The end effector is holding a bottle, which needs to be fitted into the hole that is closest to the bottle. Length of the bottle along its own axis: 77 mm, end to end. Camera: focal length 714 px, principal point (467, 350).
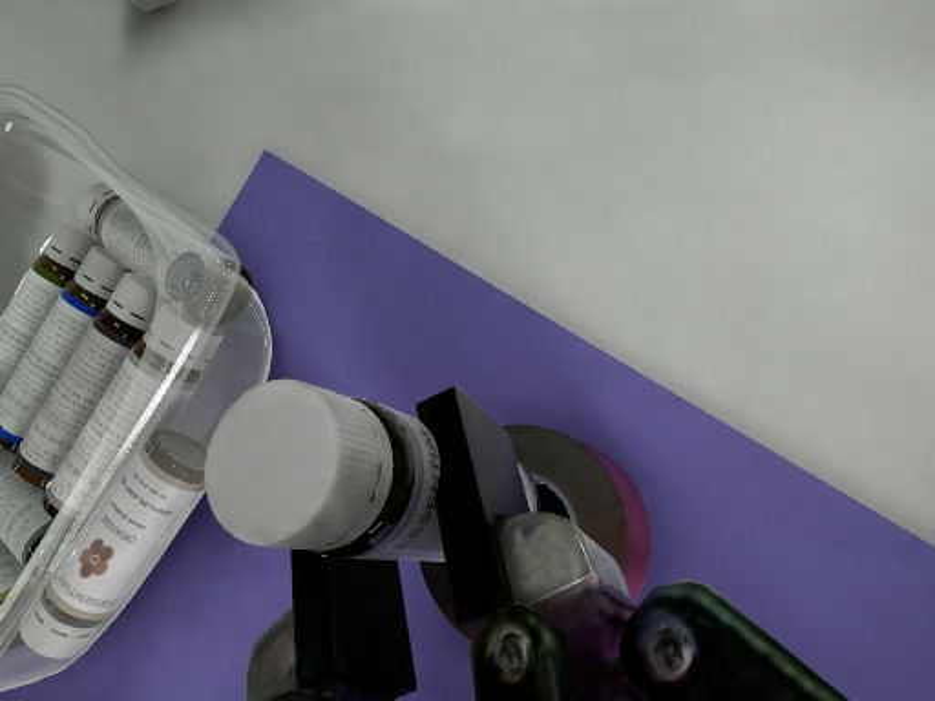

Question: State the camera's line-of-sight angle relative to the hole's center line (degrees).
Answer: 21 degrees
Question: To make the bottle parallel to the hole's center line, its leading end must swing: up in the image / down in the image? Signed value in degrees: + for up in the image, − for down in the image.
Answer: 3
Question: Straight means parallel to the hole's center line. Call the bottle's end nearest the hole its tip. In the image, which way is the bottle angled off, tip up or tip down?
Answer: Tip down
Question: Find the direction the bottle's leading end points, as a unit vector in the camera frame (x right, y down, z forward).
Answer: [0.40, 0.27, 0.88]
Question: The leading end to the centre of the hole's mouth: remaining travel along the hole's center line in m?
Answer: 0.008 m
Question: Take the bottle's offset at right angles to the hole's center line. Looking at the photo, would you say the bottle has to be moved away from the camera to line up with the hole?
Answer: No
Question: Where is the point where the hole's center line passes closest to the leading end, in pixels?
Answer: (503, 538)
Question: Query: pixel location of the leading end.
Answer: (491, 507)
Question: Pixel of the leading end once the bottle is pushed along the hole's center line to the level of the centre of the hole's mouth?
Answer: (505, 508)
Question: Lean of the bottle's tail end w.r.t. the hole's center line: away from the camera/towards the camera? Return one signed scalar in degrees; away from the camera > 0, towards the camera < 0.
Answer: -1
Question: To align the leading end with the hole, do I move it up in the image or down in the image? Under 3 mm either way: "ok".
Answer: down
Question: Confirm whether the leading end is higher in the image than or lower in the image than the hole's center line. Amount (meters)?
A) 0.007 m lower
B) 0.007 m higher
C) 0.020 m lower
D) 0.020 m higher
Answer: B
